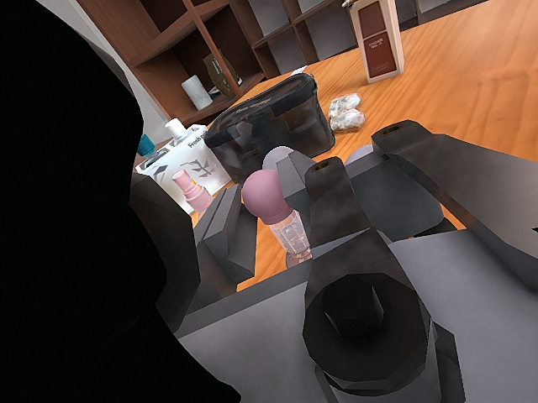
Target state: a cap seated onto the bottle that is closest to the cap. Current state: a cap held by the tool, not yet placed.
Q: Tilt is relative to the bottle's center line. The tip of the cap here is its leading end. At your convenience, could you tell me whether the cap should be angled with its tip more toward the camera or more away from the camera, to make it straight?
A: Away
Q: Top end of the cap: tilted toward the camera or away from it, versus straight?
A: Away
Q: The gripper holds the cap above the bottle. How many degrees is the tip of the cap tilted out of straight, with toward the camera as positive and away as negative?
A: +8°
